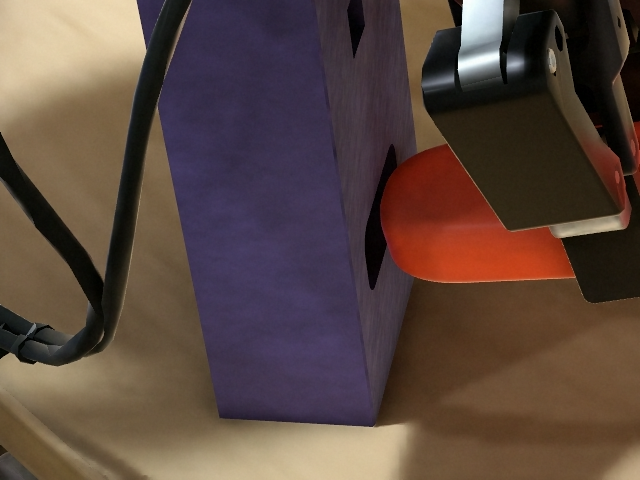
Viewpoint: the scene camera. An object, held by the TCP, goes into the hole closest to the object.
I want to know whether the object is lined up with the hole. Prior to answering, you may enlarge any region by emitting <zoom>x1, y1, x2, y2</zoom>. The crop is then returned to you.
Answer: <zoom>250, 20, 550, 320</zoom>
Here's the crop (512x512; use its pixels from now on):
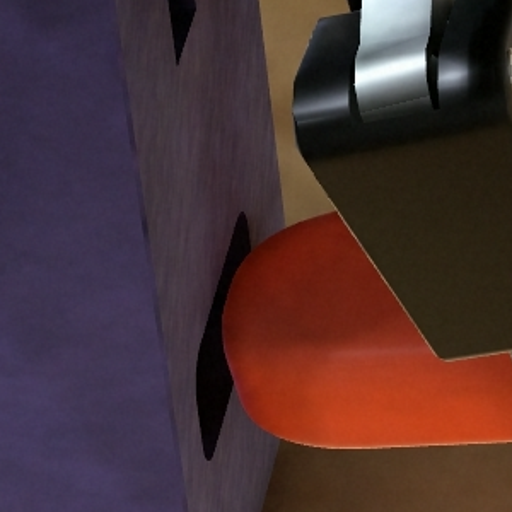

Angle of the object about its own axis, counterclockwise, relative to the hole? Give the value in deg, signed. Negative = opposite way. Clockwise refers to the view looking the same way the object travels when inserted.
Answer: 2

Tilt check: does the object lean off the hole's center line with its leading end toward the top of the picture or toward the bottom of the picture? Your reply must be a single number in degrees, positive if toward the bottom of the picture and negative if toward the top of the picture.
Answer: 6

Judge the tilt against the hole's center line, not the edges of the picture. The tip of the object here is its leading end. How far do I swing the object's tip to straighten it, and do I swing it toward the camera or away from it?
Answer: 5°, toward the camera

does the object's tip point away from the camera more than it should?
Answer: yes
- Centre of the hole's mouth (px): (225, 334)
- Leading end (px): (236, 335)
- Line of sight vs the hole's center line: 78°
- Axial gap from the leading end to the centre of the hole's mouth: 1.6 mm
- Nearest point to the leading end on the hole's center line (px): (236, 335)
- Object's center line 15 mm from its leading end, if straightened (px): (335, 339)
